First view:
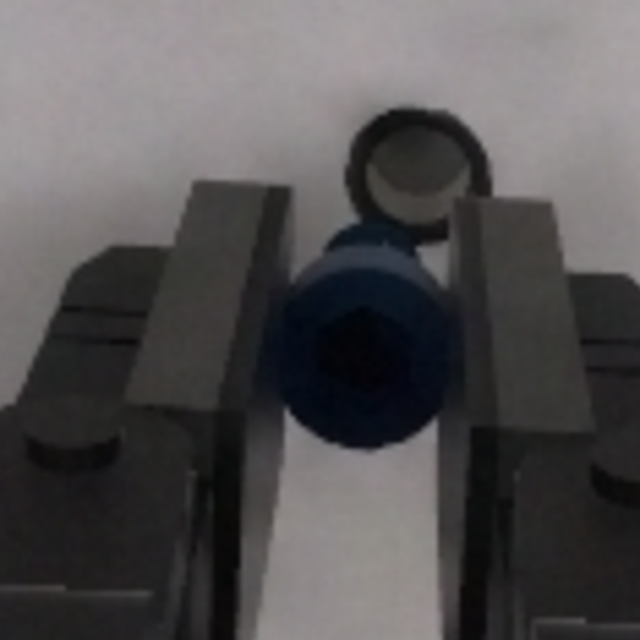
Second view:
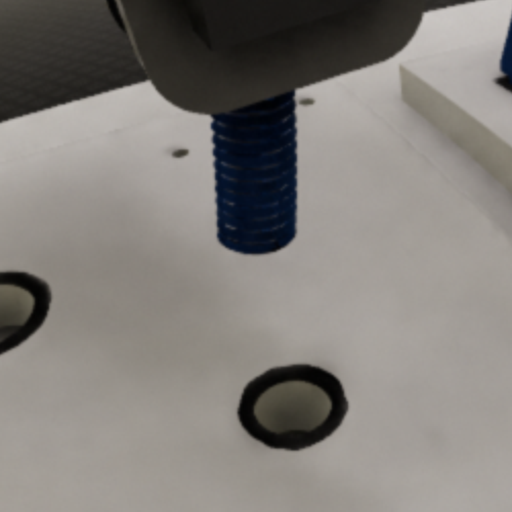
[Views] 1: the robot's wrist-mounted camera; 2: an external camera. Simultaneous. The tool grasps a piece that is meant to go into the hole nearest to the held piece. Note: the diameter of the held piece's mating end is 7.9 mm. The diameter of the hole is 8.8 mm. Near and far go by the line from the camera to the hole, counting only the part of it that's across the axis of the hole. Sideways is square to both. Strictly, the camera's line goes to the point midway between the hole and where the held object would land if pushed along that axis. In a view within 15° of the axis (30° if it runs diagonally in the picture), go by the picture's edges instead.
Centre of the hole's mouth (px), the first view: [418, 176]
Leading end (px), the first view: [370, 268]
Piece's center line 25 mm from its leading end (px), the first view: [364, 349]
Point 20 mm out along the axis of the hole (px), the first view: [413, 250]
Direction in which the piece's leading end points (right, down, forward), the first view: [0.03, -0.06, 1.00]
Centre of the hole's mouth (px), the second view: [292, 404]
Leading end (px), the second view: [256, 233]
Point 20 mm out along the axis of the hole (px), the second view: [281, 253]
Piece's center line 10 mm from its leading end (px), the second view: [254, 138]
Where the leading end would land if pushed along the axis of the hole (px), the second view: [272, 387]
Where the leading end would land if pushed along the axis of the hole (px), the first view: [379, 190]
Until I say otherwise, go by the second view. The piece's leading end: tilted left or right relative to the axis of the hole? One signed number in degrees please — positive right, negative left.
-7
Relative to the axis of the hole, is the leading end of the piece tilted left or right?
Left
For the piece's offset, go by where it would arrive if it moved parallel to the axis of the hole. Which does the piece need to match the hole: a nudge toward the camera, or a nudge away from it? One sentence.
It needs a nudge toward the camera.
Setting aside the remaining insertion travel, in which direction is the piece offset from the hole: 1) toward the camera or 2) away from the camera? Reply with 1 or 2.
2
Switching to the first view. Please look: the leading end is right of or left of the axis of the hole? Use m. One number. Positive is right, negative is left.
-0.003
